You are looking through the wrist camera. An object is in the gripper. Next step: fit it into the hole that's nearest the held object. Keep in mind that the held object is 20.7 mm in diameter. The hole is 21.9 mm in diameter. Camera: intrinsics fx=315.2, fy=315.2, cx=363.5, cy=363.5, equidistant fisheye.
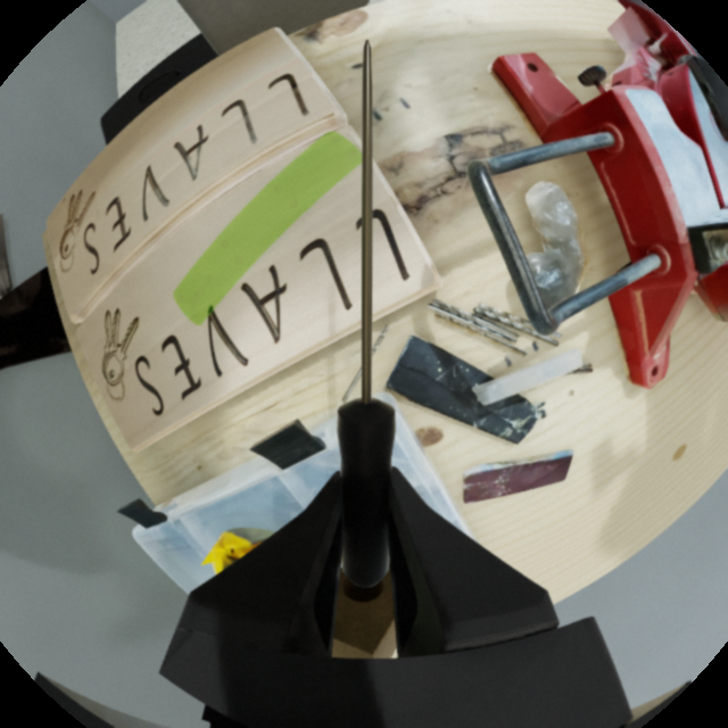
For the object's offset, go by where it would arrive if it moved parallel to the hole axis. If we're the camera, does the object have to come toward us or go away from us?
away from us
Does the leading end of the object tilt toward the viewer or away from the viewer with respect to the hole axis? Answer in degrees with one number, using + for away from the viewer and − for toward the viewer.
+5
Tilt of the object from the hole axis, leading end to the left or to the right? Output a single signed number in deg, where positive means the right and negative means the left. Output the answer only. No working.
-1
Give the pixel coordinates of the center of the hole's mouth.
[362, 586]
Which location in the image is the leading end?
[365, 576]
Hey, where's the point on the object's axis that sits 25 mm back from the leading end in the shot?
[365, 543]
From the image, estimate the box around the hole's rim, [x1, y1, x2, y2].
[342, 571, 383, 601]
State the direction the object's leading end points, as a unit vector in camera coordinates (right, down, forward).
[0.00, 0.96, 0.29]
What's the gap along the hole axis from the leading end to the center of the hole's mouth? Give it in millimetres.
23 mm
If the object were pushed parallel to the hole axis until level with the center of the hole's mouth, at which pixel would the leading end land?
[366, 602]
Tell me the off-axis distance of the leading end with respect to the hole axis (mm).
11
